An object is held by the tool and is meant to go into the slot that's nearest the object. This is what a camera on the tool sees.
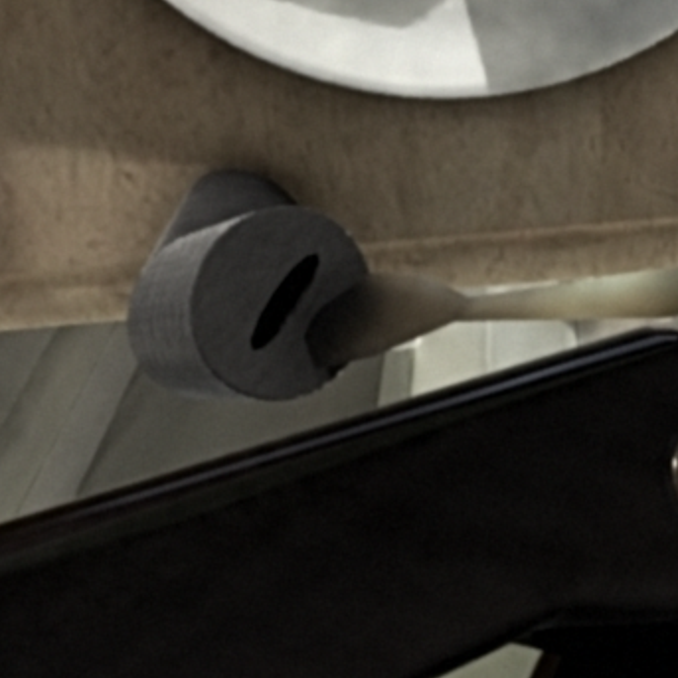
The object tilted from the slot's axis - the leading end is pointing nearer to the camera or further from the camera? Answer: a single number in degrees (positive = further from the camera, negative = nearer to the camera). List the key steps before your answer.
If it were straight, the object would be seen about 19° from end-on
It's seen about 19° from end-on
Its back end leans 19 - 19 = 0°
Answer: 0
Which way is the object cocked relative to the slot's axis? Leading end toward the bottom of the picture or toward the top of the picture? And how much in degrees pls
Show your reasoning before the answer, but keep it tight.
Leading end at [315, 321]
50 mm back along its center line: [427, 312]
If it were straight, that would be at [430, 308]
The difference has a component of 3.0 px toward the bottom of the picture
At about 7.01 px/mm, that's 3.0 / 7.01 = 0.4 mm
Its back end leans asin(0.4 / 50) = 0° that way
Answer: 0°
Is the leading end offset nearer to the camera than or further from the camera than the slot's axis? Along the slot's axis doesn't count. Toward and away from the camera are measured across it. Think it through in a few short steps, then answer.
Leading end at [315, 321], slot at [285, 300]
Gap along the axis ≈ 3.3 mm
Pushed straight in, it lands at [309, 322]
Its miss has a component of 22.8 px further from the camera
Scale that way ≈ 5.44 px/mm
Offset = 22.8 / 5.44 = 4.2 mm
Answer: Further
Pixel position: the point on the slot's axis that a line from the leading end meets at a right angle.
[291, 299]
